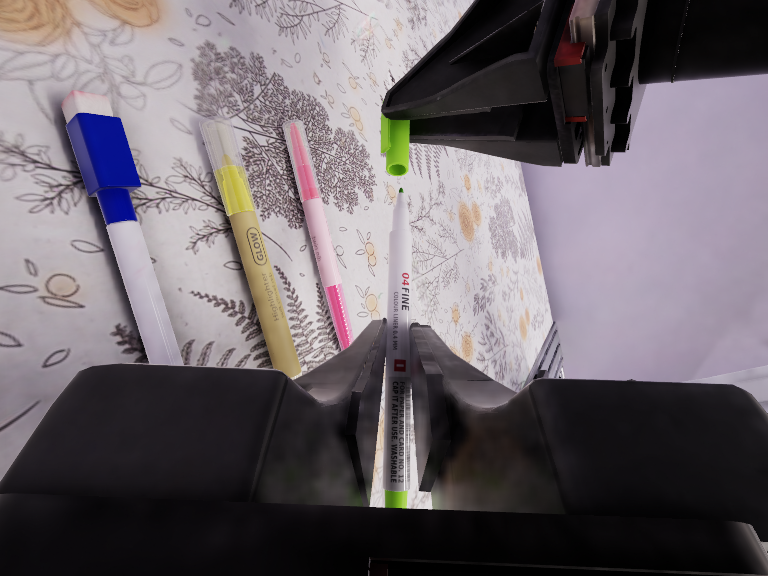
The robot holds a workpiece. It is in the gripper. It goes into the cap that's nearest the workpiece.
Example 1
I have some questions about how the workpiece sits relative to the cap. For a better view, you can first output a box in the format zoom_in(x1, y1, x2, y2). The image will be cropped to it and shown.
zoom_in(340, 130, 460, 250)
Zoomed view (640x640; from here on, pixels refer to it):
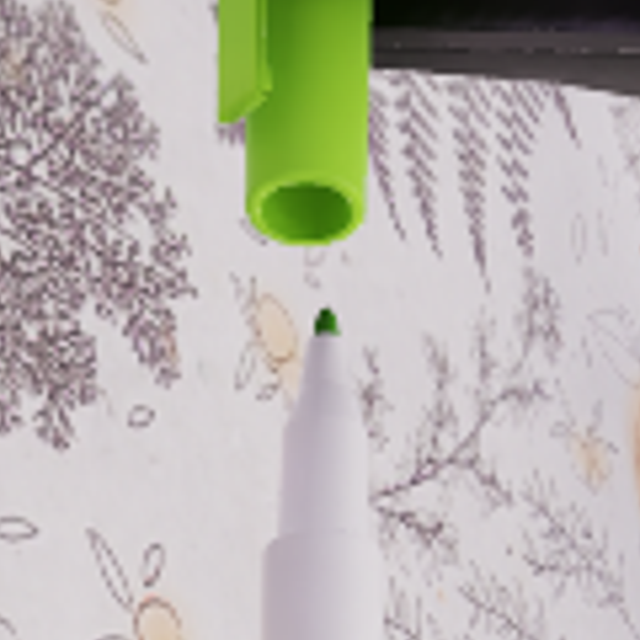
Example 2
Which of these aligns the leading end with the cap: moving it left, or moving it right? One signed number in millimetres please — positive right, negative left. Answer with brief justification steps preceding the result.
Leading end at [326, 307], cap at [305, 211]
Gap along the axis ≈ 12.2 mm
Pushed straight in, it lands at [329, 187]
Its miss has a component of 23.4 px right
Scale that way ≈ 11.09 px/mm
Offset = 23.4 / 11.09 = 2.1 mm
Final answer: -2.1
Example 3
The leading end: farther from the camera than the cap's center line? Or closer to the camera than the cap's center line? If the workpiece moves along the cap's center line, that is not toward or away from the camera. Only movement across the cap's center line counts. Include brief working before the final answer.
Leading end at [326, 307], cap at [305, 211]
Gap along the axis ≈ 12.2 mm
Pushed straight in, it lands at [329, 187]
Its miss has a component of 24.9 px closer to the camera
Scale that way ≈ 6.74 px/mm
Offset = 24.9 / 6.74 = 3.7 mm
Final answer: Closer
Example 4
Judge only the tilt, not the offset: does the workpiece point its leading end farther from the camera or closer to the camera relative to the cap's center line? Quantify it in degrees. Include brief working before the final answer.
If it were straight, the workpiece would be seen about 58° from end-on
It's seen about 58° from end-on
Its back end leans 58 - 58 = 0°
Final answer: 0 degrees
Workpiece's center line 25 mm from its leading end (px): [322, 569]
